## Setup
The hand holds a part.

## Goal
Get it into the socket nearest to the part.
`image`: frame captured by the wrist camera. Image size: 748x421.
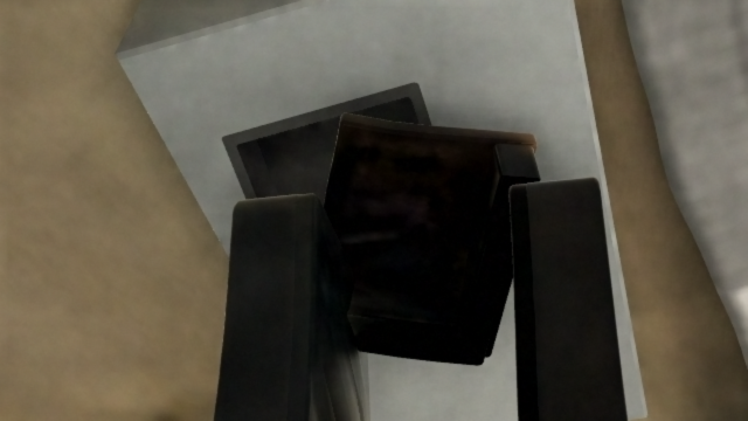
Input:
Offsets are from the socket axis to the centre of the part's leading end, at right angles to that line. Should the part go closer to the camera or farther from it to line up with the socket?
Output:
Farther
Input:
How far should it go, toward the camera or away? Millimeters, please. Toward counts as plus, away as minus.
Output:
-5.6 mm
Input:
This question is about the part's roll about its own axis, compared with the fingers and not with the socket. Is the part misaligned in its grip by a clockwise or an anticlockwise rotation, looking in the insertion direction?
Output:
Clockwise
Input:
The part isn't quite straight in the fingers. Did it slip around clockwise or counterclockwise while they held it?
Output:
It slipped around clockwise, 17 degrees.
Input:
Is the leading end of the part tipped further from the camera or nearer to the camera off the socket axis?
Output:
Further
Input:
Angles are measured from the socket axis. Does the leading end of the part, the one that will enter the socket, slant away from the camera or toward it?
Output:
away
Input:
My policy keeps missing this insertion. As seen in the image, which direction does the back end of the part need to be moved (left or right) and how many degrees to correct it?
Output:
Right, 2 degrees
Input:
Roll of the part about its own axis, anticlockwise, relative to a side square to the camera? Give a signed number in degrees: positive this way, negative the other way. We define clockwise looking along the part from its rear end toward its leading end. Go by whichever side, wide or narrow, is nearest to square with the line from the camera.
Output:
-9
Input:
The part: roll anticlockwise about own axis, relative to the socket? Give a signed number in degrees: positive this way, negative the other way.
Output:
-24
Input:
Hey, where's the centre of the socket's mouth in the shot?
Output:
(352, 205)
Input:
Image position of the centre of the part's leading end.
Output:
(416, 218)
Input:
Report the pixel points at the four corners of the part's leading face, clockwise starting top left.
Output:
(335, 105), (535, 133), (487, 316), (313, 293)
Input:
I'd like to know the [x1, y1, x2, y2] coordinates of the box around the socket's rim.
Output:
[228, 96, 465, 296]
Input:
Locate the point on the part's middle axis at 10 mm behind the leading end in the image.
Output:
(416, 286)
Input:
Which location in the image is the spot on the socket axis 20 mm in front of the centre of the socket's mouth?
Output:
(343, 351)
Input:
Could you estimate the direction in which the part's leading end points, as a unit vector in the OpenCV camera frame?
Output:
[0.05, -0.55, 0.83]
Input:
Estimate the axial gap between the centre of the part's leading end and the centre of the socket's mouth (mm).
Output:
8.6 mm
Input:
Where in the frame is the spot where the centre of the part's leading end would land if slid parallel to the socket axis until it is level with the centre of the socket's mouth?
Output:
(415, 163)
